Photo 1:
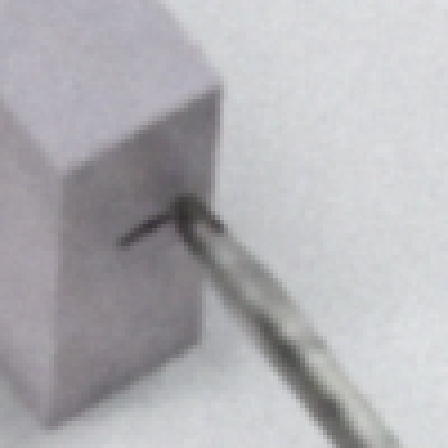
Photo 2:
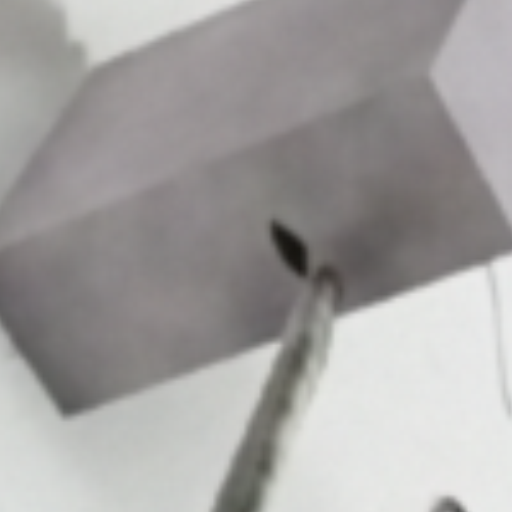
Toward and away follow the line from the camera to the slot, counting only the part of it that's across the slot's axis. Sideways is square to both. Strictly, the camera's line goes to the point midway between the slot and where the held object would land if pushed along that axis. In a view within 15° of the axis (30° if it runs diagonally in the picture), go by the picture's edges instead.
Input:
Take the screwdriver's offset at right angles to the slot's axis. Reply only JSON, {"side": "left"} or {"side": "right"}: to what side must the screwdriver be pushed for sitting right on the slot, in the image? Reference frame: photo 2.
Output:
{"side": "left"}
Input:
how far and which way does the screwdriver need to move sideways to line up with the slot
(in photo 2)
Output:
4.1 mm left
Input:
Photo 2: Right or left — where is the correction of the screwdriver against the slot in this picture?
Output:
Left
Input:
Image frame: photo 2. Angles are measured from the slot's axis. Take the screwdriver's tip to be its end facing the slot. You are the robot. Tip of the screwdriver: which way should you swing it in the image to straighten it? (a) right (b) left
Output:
a
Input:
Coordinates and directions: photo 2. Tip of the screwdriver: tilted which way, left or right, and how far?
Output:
2.3° to the left
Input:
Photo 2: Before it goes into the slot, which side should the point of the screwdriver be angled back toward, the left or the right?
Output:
It should be angled back toward the right.
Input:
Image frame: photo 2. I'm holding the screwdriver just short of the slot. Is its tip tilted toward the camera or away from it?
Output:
Away from the camera.
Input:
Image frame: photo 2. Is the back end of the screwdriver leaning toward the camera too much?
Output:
Yes
